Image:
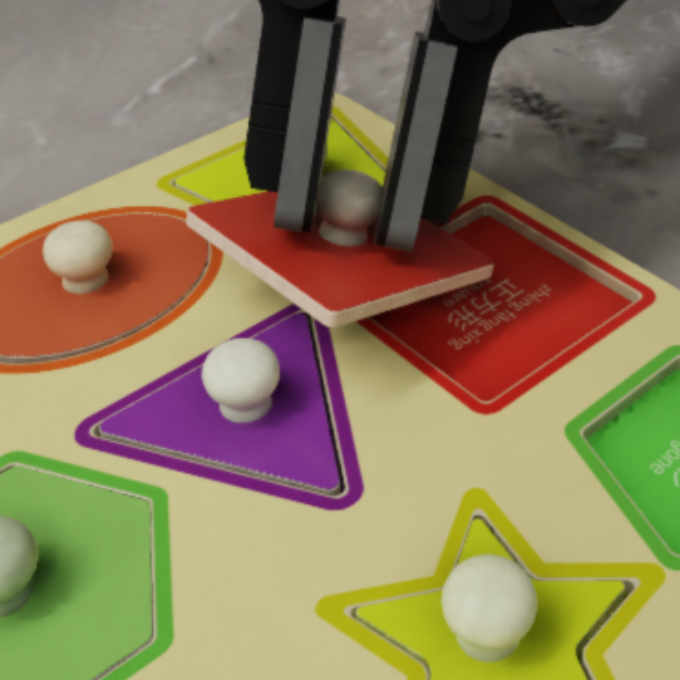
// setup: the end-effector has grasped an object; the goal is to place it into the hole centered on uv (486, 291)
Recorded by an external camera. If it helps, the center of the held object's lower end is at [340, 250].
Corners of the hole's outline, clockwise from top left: [331, 288], [486, 201], [643, 295], [485, 404]
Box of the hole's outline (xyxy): [331, 201, 643, 404]
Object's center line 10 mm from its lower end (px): [349, 202]
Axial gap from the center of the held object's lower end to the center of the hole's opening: 13.0 mm
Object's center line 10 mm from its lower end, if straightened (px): [337, 207]
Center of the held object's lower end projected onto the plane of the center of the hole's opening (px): [343, 302]
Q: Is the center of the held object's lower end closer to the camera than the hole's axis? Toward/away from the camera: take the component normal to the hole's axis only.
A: Yes
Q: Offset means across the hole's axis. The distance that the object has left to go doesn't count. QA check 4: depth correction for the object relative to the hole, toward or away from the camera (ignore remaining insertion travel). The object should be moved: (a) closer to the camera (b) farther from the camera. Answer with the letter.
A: b
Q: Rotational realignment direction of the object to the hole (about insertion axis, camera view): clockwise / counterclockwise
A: clockwise
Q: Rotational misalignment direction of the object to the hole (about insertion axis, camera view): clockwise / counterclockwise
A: counterclockwise
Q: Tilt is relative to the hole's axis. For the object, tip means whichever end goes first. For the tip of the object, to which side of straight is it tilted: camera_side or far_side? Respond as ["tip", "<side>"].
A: ["tip", "camera_side"]
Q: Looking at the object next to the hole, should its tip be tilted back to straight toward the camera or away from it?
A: Its tip should be tilted back away from the camera.
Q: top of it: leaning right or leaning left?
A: right
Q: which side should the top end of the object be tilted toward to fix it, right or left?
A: left
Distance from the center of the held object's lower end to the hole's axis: 28.1 mm
